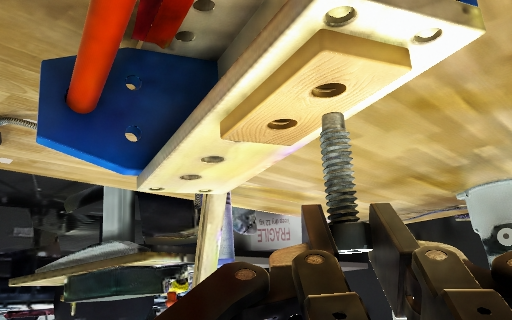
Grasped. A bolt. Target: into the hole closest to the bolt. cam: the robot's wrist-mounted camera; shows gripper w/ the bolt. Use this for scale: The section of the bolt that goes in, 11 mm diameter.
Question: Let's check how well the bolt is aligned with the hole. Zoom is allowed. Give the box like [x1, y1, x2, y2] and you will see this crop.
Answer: [230, 40, 410, 220]
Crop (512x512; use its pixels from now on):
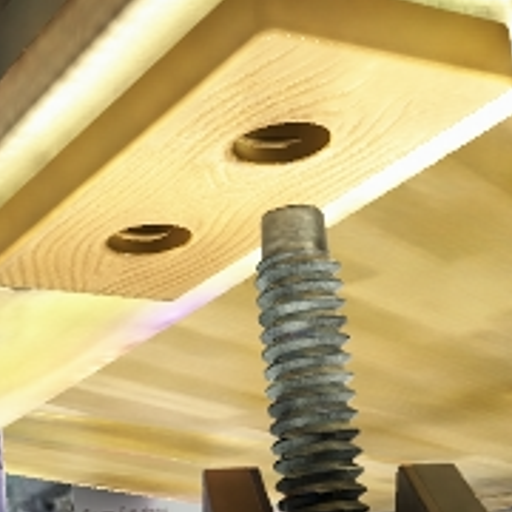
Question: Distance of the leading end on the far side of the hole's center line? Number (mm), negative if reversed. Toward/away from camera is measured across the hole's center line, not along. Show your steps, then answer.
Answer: Leading end at x=291, y=213, hole at x=281, y=145
Gap along the axis ≈ 10.9 mm
Pushed straight in, it lands at x=281, y=138
Its miss has a component of 6.5 px to the near side
Scale that way ≈ 3.07 px/mm
Offset = 6.5 / 3.07 = 2.1 mm
Answer: -2.1
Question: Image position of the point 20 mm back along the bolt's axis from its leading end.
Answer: x=306, y=359
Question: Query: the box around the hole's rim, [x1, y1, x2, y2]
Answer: [231, 123, 332, 166]
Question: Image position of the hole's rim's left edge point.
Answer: x=231, y=152
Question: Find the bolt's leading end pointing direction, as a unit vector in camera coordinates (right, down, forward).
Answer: [-0.06, -0.96, 0.26]
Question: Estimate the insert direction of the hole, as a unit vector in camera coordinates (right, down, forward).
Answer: [-0.07, -0.95, 0.29]
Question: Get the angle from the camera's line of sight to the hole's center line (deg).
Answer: 66
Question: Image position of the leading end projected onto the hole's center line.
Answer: x=291, y=219
